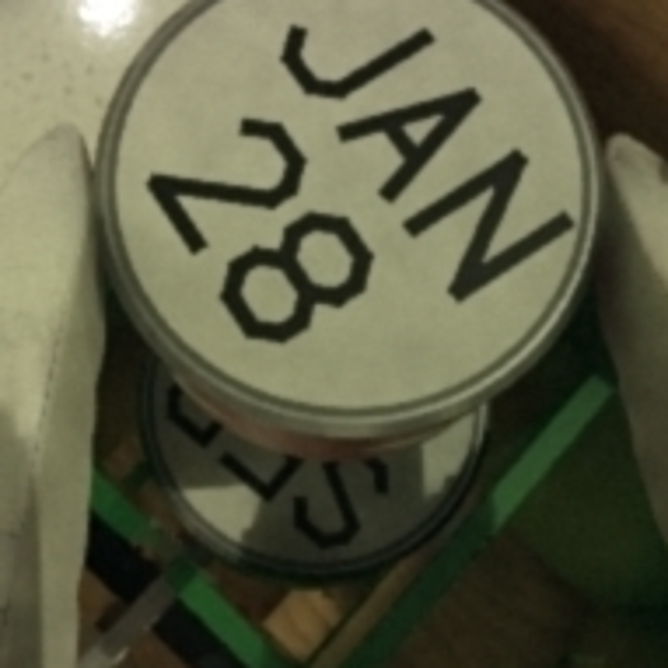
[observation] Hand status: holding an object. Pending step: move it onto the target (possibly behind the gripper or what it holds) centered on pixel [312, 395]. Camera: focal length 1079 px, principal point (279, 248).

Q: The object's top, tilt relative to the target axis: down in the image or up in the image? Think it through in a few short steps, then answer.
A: Leading end at (335, 260)
30 mm back along its center line: (345, 192)
If it were straight, that would be at (346, 173)
The difference has a component of 18.4 px down in the image
At about 8.4 px/mm, that's 18.4 / 8.4 = 2.2 mm
Its top leans asin(2.2 / 30) = 4° that way, so its leading end points up in the image
=> Down

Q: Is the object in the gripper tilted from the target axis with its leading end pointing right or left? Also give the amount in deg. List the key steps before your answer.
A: Leading end at (335, 260)
30 mm back along its center line: (345, 192)
If it were straight, that would be at (346, 173)
The difference has a component of 1.5 px left
At about 9.09 px/mm, that's 1.5 / 9.09 = 0.2 mm
Its top leans asin(0.2 / 30) = 0° that way
=> 0°

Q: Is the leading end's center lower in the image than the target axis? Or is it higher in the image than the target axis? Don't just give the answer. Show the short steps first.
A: Leading end at (335, 260), target at (312, 395)
Gap along the axis ≈ 21.5 mm
Pushed straight on, it lands at (330, 304)
Its miss has a component of 90.4 px up in the image
Scale that way ≈ 6.37 px/mm
Offset = 90.4 / 6.37 = 14.2 mm
=> Higher
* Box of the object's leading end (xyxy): [138, 79, 533, 460]
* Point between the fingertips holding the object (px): (341, 167)
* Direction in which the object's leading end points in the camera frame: [0.01, 0.26, 0.97]
